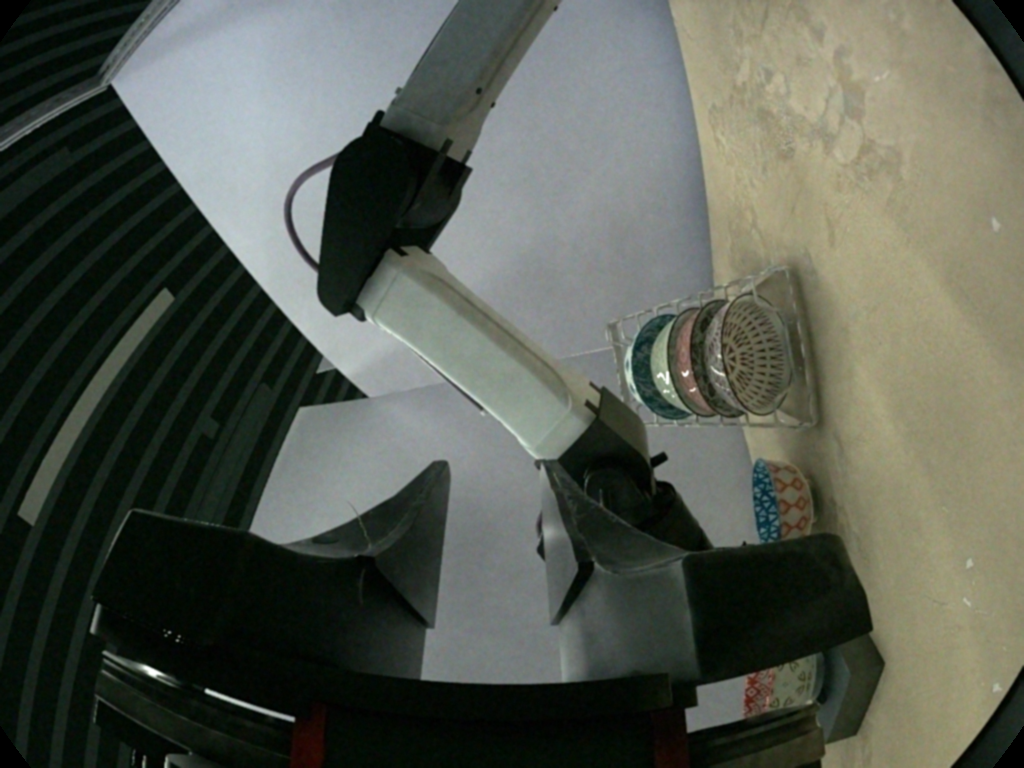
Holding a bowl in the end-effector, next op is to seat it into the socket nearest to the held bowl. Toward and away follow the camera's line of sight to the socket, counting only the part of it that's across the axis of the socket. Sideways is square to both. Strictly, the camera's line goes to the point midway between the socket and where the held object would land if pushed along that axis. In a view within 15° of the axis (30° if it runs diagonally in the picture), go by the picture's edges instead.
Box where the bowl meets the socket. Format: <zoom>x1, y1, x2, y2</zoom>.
<zoom>740, 630, 850, 740</zoom>
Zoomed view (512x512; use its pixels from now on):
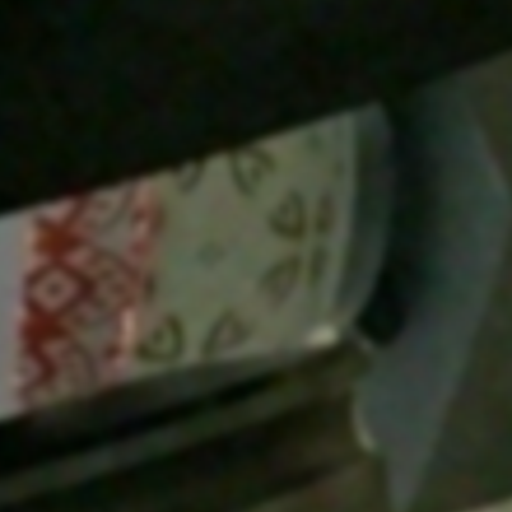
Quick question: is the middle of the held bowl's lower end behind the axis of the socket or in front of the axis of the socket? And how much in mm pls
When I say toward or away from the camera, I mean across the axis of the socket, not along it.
Hard to tell from this view: somewhere between 15.0 mm in front and 1.0 mm in front. I'd look again from closer, or from another side.
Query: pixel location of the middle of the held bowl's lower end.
(354, 209)
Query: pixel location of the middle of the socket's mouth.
(369, 209)
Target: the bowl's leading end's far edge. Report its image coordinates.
(318, 218)
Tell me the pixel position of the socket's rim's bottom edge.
(381, 348)
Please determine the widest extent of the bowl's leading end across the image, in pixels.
236 px
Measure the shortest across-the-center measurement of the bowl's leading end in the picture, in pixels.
73 px
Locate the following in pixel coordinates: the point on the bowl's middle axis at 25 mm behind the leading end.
(240, 214)
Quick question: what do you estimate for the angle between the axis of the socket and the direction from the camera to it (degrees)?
72°
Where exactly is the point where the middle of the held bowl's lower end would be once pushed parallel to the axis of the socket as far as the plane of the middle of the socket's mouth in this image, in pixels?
(376, 203)
